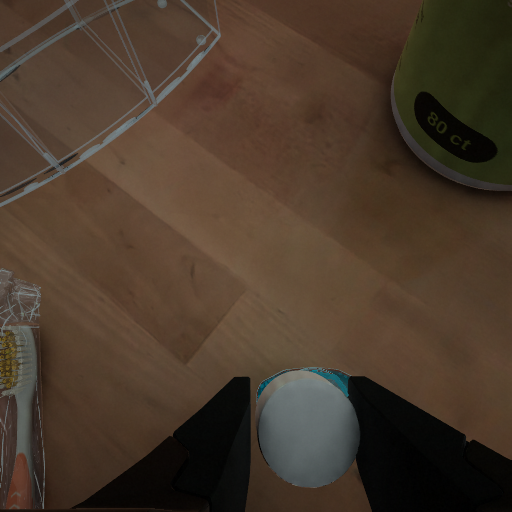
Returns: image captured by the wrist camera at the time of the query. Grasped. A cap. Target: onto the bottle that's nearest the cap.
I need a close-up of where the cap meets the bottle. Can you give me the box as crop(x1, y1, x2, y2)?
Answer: crop(230, 322, 420, 512)
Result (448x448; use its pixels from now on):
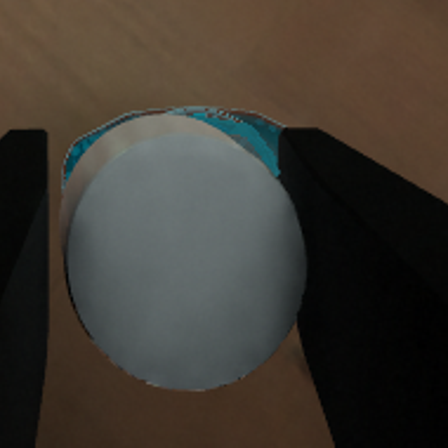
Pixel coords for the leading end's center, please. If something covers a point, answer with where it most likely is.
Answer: (166, 224)
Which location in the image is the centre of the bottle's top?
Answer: (212, 195)
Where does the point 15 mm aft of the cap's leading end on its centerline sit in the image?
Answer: (182, 252)
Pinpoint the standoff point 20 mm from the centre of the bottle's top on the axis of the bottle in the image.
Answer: (235, 208)
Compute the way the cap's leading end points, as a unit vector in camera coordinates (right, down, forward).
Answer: [0.00, 0.21, 0.98]
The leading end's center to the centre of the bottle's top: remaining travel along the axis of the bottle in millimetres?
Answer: Hard to tell from nearly end-on: probably 0 to 11 mm. A look from the side would help.
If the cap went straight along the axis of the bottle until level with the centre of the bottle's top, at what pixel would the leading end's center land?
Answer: (163, 221)
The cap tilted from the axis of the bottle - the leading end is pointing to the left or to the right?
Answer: left
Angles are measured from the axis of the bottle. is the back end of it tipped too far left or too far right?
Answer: right
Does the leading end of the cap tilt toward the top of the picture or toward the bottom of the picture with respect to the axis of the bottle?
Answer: up
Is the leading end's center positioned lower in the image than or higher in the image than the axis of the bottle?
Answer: lower
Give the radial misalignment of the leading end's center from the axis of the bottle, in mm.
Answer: 6.2 mm
